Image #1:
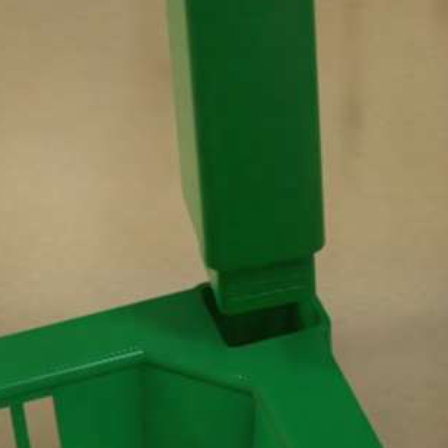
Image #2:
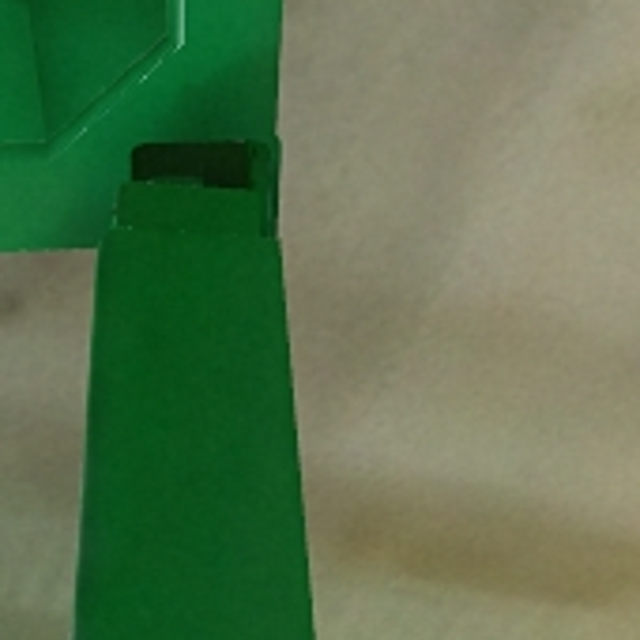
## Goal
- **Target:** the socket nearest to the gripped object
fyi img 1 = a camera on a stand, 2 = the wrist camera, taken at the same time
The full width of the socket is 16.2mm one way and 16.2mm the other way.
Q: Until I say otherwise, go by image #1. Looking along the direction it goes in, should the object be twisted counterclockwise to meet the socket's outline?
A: Yes.
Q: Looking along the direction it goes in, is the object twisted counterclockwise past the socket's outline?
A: No.
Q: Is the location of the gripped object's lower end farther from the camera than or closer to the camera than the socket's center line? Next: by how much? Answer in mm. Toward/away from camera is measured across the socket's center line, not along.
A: closer, 2.9 mm
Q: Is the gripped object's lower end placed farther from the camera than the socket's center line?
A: no
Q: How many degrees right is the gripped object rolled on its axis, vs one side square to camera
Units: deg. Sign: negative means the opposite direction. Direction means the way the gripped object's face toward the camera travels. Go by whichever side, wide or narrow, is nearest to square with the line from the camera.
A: 11.1
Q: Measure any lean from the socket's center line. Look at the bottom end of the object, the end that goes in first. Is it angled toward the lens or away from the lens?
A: away
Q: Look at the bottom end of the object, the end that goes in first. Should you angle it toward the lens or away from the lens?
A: toward
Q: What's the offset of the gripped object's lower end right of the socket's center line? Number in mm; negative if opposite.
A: 0.1
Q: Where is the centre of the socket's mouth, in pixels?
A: x=260, y=306
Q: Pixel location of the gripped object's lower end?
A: x=258, y=275
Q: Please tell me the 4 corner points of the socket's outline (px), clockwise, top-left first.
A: x=197, y=288, x=291, y=265, x=324, y=324, x=227, y=349
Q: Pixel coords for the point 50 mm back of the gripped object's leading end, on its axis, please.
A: x=242, y=26
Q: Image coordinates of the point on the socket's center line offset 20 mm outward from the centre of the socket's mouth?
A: x=252, y=208
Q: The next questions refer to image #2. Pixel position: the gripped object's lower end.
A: x=182, y=241
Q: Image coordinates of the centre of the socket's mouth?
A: x=200, y=199
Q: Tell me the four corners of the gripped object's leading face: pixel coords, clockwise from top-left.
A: x=116, y=179, x=257, y=189, x=242, y=298, x=109, y=290
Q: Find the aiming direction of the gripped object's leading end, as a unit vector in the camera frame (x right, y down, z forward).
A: [-0.07, -0.64, 0.76]
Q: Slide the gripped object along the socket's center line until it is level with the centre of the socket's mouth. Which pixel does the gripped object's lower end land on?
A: x=176, y=195
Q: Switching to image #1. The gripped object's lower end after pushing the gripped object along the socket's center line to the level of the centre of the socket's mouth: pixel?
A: x=261, y=317
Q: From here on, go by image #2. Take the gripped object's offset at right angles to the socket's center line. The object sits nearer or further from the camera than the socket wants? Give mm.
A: Nearer, 1.0 mm.
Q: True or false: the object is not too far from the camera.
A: True
